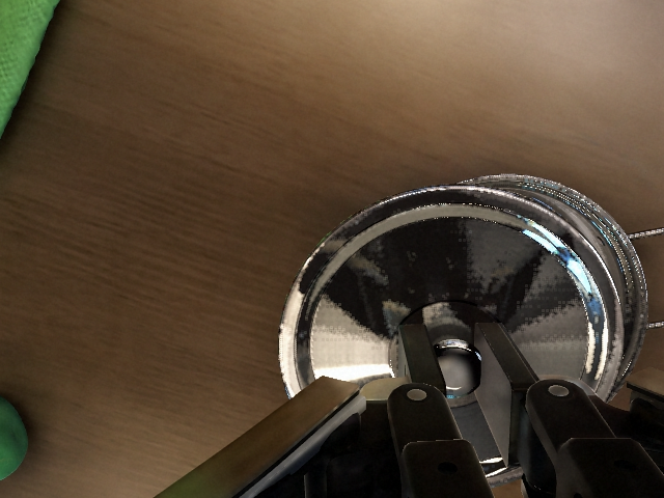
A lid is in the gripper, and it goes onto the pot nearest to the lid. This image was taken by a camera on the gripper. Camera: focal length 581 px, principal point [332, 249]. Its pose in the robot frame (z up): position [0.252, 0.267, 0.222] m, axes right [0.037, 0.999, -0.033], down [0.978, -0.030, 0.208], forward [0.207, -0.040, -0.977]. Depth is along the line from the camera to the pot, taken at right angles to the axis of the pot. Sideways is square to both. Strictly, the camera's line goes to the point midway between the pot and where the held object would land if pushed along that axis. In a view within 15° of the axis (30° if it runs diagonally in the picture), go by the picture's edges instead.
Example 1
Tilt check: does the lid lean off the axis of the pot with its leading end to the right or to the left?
Right
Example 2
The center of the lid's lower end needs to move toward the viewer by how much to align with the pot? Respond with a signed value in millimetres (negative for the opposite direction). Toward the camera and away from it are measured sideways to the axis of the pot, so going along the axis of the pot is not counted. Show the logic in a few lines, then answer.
Leading end at [447, 349], pot at [499, 320]
Gap along the axis ≈ 29.9 mm
Pushed straight on, it lands at [433, 316]
Its miss has a component of 35.2 px toward the viewer
Scale that way ≈ 2.77 px/mm
Offset = 35.2 / 2.77 = 12.7 mm
So: -12.7
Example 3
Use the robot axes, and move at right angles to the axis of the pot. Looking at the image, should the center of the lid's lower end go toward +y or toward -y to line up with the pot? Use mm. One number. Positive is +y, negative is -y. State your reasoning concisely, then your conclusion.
Move to the right ≈ 18.7 mm, along [-0.49, 0.87, 0.00]
Move away from the viewer ≈ 12.7 mm, along [0.87, 0.49, 0.00]
y: 18.7 × 0.87 + 12.7 × 0.49 = 22.5 mm
So: +22.5
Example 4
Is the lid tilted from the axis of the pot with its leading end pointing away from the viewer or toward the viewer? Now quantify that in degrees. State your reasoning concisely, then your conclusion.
If it were straight, the lid would be seen about 24° from end-on
It's seen about 29° from end-on
Its tail end leans 29 - 24 = 5° away from the viewer, so its leading end points toward the viewer
So: 5° toward
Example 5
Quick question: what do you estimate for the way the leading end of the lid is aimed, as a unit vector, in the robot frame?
[-0.10, 0.02, -0.99]
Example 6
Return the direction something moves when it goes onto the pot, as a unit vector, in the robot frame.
[0.00, 0.00, -1.00]
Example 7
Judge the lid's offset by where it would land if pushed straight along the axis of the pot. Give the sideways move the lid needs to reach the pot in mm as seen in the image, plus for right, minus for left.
+18.7 mm
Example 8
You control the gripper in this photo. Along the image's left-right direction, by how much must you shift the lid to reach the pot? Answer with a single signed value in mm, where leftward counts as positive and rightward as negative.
-18.7 mm
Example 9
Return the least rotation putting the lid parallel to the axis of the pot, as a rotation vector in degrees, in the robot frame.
[-1, -6, 0]
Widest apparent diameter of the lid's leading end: 344 px
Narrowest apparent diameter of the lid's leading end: 304 px
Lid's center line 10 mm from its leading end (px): [452, 366]
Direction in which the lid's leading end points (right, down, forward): [0.04, -0.31, 0.95]
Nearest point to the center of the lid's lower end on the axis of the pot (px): [524, 354]
